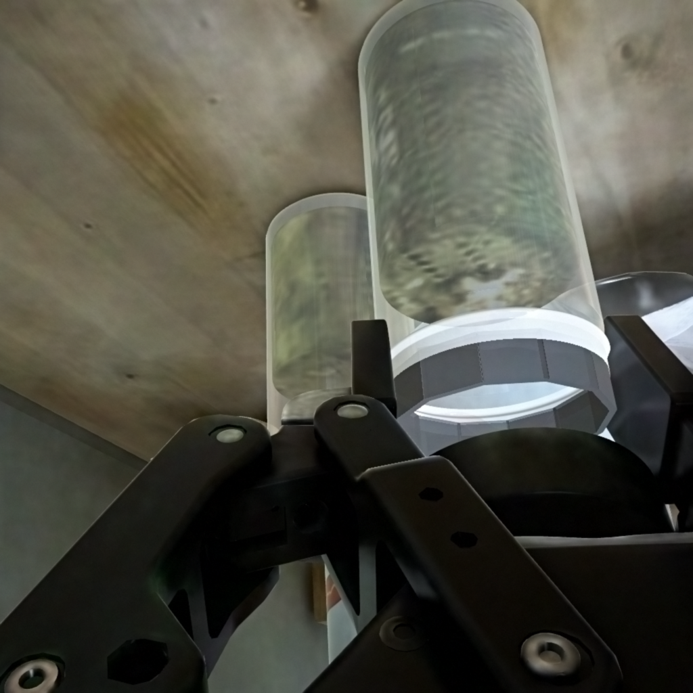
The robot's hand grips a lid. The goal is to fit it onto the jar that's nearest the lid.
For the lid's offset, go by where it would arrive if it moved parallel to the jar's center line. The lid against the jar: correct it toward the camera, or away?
away
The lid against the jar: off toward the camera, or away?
toward the camera
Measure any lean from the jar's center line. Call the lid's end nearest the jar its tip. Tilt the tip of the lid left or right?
Right
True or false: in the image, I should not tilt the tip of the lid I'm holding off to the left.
True
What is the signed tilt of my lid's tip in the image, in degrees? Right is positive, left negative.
-2°
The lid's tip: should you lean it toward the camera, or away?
toward
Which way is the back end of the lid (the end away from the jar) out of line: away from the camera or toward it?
Toward it
